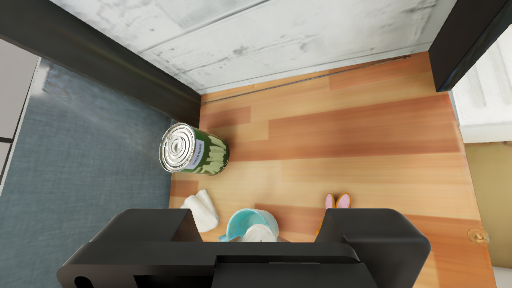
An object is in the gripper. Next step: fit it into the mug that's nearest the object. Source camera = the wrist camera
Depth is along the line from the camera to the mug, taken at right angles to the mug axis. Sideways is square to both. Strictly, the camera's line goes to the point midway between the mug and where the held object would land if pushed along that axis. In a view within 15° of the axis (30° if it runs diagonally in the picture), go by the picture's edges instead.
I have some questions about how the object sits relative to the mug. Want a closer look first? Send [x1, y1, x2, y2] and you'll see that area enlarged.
[180, 128, 340, 288]
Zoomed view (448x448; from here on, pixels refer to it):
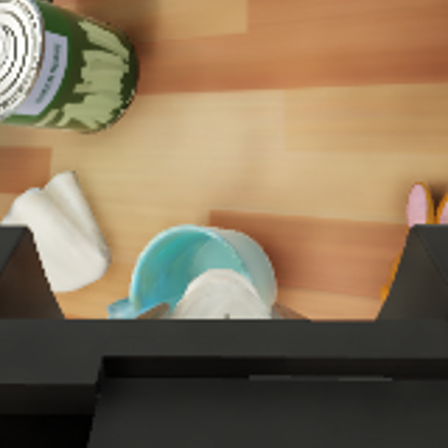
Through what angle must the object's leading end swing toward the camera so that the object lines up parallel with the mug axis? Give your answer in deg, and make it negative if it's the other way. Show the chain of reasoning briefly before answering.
Leading end at (221, 312)
10 mm back along its center line: (221, 317)
If it were straight, that would be at (208, 320)
The difference has a component of 11.2 px toward the camera
At about 2.57 px/mm, that's 11.2 / 2.57 = 4.4 mm
Its tail end leans asin(4.4 / 10) = 26° that way, so its leading end points away from the camera
Answer: 26
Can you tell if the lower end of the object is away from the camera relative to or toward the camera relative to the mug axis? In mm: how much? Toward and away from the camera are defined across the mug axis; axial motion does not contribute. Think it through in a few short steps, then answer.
Leading end at (221, 312), mug at (188, 301)
Gap along the axis ≈ 14.8 mm
Pushed straight in, it lands at (237, 303)
Its miss has a component of 44.8 px toward the camera
Scale that way ≈ 2.24 px/mm
Offset = 44.8 / 2.24 = 20.0 mm
Answer: toward, 20.0 mm
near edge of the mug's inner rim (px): (243, 272)
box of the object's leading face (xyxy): [180, 268, 261, 359]
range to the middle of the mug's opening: 23.1 cm
